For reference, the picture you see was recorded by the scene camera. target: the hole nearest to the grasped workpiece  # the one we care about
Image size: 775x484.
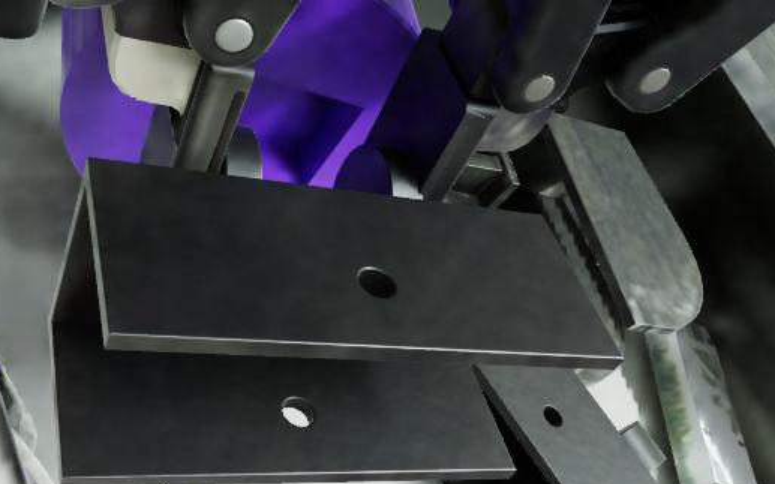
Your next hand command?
Tilt the grasped workpiece's back end 5.8° to the left and 5.6° further from the camera, pivoting on its leading end. Roll it 6.1° clockwise, as seen from its back end. Shift the grasped workpiece 5.1 mm to the left and 6.7 mm further from the camera. Then slide it straight in.

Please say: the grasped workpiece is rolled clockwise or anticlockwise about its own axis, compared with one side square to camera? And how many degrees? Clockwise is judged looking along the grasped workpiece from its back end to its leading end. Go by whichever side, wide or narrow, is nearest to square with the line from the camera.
clockwise, 33.4°
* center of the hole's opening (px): [252, 128]
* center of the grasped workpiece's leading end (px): [283, 158]
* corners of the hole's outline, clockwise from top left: [187, 53], [365, 108], [304, 189], [139, 148]
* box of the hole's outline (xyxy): [139, 53, 365, 189]
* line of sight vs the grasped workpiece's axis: 42.7°
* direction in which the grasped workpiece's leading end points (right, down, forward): [-0.22, -0.75, 0.62]
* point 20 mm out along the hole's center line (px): [262, 205]
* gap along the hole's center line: 15.2 mm
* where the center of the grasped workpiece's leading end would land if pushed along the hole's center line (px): [274, 99]
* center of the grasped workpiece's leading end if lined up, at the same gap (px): [260, 186]
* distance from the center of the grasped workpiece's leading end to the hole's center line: 8.5 mm
